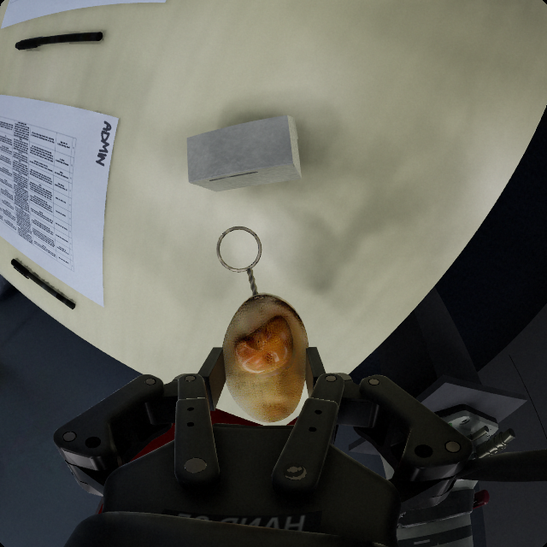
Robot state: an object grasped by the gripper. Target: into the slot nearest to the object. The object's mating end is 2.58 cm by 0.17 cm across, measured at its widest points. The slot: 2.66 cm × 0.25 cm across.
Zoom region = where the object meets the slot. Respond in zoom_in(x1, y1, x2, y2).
zoom_in(80, 120, 360, 400)
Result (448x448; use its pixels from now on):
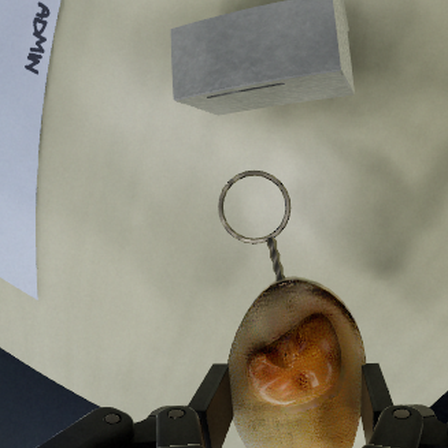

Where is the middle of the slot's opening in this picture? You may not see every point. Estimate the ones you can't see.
[244, 90]

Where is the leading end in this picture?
[250, 170]

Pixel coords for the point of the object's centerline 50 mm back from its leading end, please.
[264, 309]

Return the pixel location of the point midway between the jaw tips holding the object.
[296, 384]

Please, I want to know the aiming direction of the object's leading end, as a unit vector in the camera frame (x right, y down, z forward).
[-0.08, -0.99, -0.13]

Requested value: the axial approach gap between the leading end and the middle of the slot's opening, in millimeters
25.1 mm

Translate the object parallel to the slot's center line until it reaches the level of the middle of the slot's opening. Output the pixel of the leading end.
[244, 100]

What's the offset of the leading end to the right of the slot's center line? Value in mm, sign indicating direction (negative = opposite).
-0.3

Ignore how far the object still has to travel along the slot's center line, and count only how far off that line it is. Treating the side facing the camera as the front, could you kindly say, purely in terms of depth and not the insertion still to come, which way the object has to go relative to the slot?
Toward the front

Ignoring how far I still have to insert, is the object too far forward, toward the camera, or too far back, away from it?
It's too far back.

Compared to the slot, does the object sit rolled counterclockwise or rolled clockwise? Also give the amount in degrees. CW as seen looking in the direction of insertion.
Clockwise, 11°

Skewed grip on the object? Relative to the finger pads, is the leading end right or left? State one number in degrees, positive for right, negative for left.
-4

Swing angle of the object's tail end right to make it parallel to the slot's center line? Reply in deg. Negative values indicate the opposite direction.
1
